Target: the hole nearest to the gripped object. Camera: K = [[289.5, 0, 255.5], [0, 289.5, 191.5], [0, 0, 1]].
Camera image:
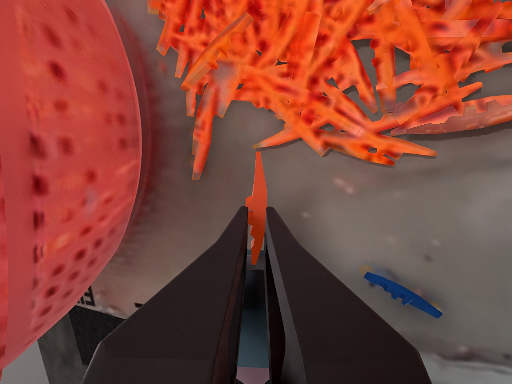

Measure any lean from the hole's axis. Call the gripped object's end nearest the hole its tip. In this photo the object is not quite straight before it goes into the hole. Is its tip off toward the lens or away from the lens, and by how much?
Toward the lens, 9°
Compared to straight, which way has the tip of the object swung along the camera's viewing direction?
Toward the camera
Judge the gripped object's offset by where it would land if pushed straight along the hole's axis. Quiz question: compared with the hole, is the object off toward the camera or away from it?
Toward it
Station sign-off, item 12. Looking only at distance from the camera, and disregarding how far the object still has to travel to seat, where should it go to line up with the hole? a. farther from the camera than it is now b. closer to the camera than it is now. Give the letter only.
a
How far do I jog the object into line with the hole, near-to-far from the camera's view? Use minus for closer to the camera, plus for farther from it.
+2.0 mm
